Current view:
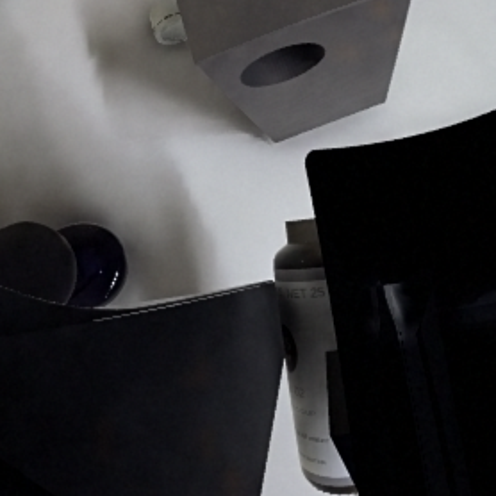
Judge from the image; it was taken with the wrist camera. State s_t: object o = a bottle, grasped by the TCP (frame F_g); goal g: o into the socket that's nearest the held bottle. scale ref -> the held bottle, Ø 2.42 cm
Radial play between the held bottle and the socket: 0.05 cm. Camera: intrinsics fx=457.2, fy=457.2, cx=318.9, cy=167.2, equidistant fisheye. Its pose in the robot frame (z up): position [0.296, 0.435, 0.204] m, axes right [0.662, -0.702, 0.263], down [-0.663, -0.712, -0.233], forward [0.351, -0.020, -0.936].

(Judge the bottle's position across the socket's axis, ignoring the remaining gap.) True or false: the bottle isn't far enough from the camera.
True
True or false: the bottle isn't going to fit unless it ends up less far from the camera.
False
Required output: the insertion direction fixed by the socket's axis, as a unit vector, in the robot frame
[0.43, 0.90, 0.00]
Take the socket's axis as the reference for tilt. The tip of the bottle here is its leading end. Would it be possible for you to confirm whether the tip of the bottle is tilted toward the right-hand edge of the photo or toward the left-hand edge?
It is tilted toward the right-hand edge.
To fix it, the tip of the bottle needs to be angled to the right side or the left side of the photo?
It needs to be angled to the left side.
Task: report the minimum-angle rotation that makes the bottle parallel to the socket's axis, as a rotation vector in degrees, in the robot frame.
[-5, 2, 13]
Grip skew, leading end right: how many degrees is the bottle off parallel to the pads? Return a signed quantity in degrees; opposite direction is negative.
1.9
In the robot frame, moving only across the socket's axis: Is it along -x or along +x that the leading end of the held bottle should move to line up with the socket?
+x
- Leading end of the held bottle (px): [317, 217]
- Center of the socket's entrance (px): [283, 66]
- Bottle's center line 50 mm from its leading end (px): [340, 410]
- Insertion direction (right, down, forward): [-0.35, -0.93, 0.13]
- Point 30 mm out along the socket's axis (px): [320, 166]
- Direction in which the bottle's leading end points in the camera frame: [-0.11, -0.99, 0.11]
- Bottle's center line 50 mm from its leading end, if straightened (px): [386, 401]
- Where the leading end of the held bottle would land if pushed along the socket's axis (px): [261, 61]
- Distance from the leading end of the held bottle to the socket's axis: 10.0 mm
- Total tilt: 13.7 deg
